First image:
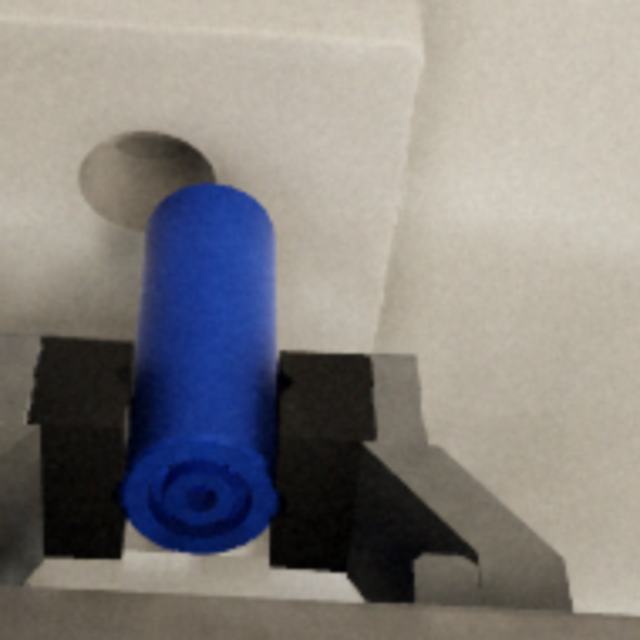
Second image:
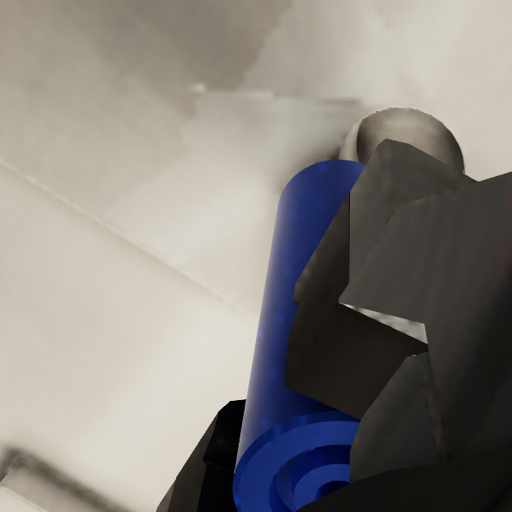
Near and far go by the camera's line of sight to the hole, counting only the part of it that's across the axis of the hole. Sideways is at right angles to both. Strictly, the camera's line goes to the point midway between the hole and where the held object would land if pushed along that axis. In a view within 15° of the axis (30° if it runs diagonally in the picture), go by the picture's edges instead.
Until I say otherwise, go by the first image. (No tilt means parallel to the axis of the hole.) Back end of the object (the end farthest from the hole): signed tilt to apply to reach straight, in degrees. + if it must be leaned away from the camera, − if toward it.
13°
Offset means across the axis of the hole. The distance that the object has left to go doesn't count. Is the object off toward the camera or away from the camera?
away from the camera
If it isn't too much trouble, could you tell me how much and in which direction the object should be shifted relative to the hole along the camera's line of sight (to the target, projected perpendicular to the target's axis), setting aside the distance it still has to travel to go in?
4 mm toward the camera
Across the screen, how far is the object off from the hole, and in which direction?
8 mm to the right
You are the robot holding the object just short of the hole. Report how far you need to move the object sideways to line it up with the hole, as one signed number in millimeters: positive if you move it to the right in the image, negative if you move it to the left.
-8 mm
